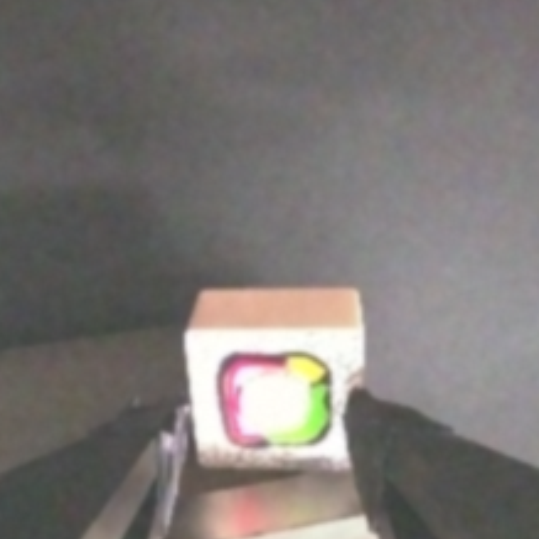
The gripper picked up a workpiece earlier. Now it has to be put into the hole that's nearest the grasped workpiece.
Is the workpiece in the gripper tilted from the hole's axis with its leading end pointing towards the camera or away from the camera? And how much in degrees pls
Towards, 1°

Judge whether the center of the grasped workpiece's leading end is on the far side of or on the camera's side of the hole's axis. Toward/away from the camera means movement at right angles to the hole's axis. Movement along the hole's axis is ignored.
Far side

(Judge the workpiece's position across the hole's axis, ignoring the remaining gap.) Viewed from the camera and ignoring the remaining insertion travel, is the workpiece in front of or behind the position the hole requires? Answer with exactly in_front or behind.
behind

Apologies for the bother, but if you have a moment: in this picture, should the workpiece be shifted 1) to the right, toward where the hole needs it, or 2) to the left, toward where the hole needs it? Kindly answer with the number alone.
2

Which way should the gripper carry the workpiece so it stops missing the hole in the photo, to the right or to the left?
It should carry it to the left.

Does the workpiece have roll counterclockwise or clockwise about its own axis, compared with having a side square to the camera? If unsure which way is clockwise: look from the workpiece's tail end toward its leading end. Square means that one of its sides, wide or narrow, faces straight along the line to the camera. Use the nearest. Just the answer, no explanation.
Clockwise

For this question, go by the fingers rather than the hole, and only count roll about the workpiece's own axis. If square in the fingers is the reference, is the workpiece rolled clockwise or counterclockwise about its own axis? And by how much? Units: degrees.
Clockwise, 6°

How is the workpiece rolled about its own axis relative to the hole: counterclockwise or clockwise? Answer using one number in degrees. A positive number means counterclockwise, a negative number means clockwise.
-17

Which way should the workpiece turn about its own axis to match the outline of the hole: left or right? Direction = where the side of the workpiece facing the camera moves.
Right

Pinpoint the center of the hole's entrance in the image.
(234, 454)

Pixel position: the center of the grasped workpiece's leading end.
(279, 442)

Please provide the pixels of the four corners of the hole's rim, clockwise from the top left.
(150, 440), (298, 414), (326, 471), (160, 501)

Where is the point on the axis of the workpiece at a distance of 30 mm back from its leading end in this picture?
(277, 333)

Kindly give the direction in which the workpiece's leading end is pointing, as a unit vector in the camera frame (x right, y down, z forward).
[0.05, 0.87, 0.49]

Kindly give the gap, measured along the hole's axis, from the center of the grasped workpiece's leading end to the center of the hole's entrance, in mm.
2 mm

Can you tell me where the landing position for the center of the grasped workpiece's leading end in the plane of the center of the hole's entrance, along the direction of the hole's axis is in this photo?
(280, 448)

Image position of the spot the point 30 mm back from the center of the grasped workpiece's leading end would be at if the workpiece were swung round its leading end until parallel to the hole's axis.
(276, 334)
